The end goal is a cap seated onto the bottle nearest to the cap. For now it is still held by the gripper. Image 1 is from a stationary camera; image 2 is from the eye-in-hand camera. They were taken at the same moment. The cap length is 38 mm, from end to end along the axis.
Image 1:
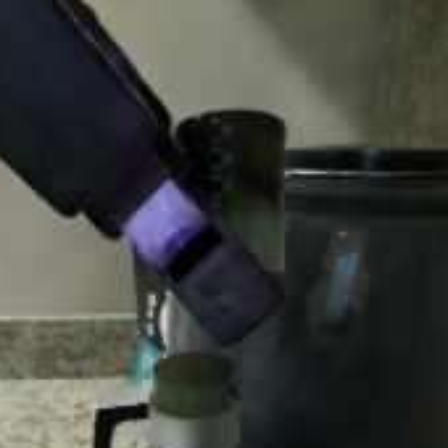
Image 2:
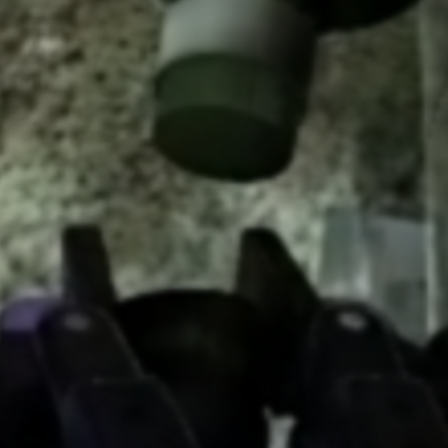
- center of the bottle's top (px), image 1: (193, 367)
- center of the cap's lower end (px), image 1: (230, 272)
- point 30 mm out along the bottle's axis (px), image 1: (192, 275)
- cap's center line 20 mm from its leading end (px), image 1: (230, 198)
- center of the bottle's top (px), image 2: (222, 146)
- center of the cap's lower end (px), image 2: (178, 320)
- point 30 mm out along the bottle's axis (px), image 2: (195, 293)
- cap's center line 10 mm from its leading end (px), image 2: (181, 372)
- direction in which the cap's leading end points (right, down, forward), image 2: [0.00, -0.93, 0.37]
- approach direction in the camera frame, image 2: [0.25, -0.92, 0.30]
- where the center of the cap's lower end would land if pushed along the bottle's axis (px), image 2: (206, 173)
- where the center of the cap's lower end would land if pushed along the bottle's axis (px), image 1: (228, 371)

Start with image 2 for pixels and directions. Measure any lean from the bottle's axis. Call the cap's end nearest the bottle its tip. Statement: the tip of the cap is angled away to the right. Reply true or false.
false

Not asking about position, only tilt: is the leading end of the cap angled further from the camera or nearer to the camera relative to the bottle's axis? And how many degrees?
2° further

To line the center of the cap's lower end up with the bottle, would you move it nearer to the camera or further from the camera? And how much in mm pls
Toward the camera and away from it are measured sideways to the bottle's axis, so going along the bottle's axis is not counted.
11.3 mm nearer

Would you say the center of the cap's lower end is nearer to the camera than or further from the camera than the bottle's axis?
further

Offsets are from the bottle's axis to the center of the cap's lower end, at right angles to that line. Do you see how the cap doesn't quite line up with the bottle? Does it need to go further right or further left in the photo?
It needs to go further right.

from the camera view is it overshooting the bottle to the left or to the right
to the left

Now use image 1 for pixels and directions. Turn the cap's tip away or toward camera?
away

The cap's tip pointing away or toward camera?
toward

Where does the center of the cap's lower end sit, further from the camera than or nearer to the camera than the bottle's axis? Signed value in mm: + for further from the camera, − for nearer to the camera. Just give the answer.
-2.5
